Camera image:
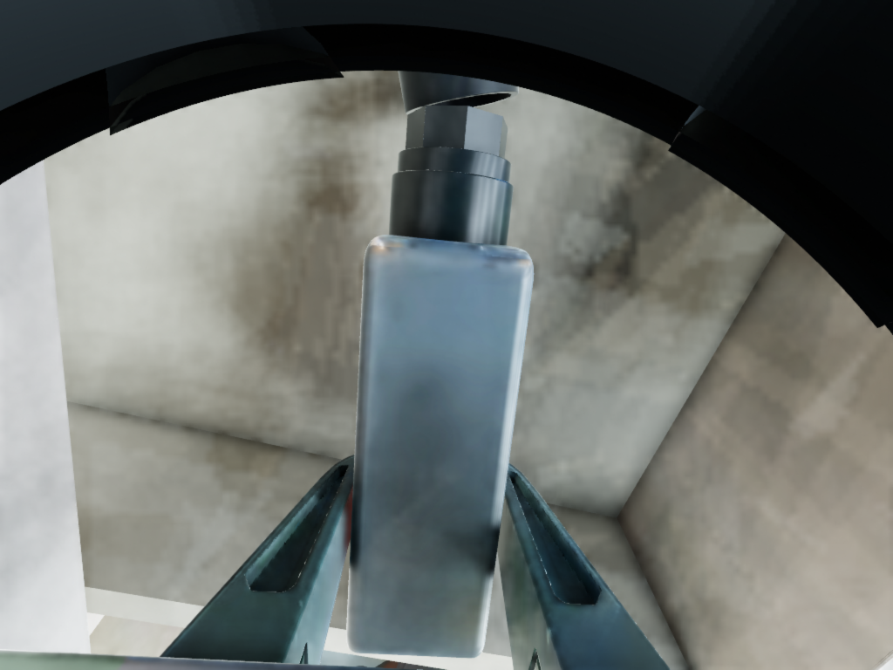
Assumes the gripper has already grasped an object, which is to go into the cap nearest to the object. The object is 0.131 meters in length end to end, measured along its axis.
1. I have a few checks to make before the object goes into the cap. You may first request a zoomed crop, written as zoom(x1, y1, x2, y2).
zoom(300, 0, 700, 400)
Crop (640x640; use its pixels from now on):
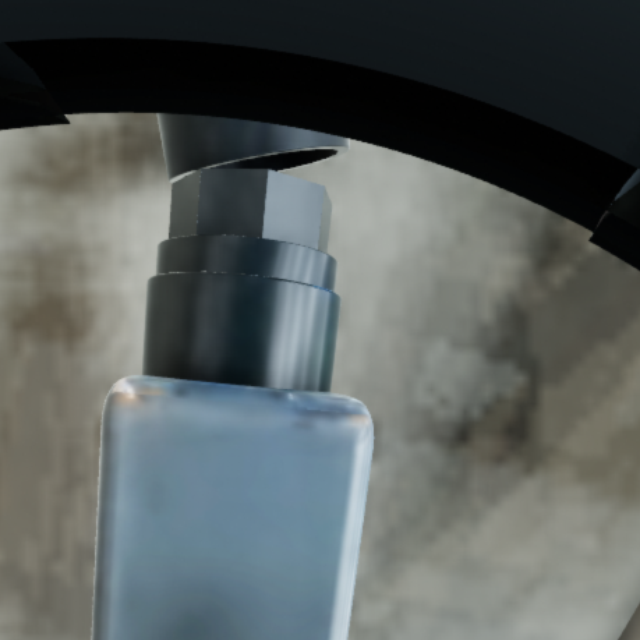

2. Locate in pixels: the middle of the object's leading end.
(253, 194)

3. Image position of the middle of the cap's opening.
(258, 166)

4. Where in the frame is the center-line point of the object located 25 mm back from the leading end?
(238, 360)

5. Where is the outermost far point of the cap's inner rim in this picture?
(259, 174)

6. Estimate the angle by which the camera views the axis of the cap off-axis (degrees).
84°

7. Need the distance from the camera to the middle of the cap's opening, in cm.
12.6 cm

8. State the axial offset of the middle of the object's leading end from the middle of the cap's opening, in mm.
5 mm

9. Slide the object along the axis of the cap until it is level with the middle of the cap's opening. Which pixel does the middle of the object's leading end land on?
(249, 160)

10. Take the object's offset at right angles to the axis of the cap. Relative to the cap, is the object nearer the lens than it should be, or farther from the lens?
Nearer

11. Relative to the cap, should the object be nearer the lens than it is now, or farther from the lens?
Farther

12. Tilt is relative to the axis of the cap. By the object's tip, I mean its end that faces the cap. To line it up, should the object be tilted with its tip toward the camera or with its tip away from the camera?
Tilt it 12° with its tip toward the camera.

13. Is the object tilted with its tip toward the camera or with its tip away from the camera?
It's tilted 12° with its tip away from the camera.

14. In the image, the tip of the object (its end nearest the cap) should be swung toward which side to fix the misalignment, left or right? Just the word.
left

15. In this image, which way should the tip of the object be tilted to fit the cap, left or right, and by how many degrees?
Left, 13 degrees

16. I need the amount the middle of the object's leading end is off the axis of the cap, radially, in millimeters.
11 mm
